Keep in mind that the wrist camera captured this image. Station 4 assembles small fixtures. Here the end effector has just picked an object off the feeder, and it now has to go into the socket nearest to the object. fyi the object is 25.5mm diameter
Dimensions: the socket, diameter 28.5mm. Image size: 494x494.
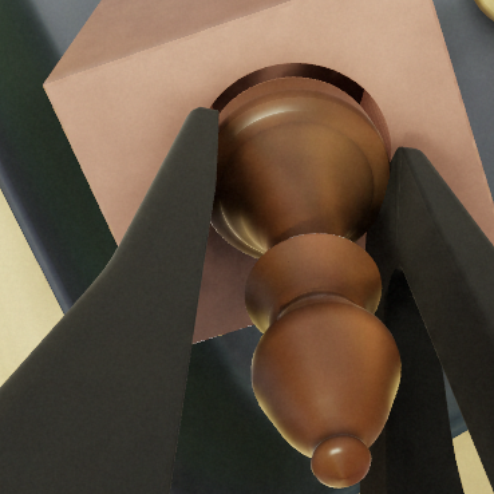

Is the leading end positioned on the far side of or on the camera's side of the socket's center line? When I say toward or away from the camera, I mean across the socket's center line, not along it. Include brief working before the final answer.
Leading end at x=290, y=153, socket at x=293, y=154
Gap along the axis ≈ 3.3 mm
Pushed straight in, it lands at x=289, y=142
Its miss has a component of 12.3 px towards the camera
Scale that way ≈ 6.22 px/mm
Offset = 12.3 / 6.22 = 2.0 mm
Final answer: Camera's side
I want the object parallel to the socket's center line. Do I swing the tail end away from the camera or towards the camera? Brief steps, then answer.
If it were straight, the object would be seen about 28° from end-on
It's seen about 30° from end-on
Its tail end leans 30 - 28 = 2° away from the camera, so its leading end points towards the camera
Final answer: Towards
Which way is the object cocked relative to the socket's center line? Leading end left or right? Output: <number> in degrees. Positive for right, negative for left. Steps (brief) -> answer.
Leading end at x=290, y=153
30 mm back along its center line: x=314, y=301
If it were straight, that would be at x=304, y=293
The difference has a component of 9.6 px right
At about 9.73 px/mm, that's 9.6 / 9.73 = 1.0 mm
Its tail end leans asin(1.0 / 30) = 2° that way, so its leading end points left
Final answer: -2
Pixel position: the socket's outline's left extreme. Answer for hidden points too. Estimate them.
x=196, y=164
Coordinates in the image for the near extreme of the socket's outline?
x=284, y=63
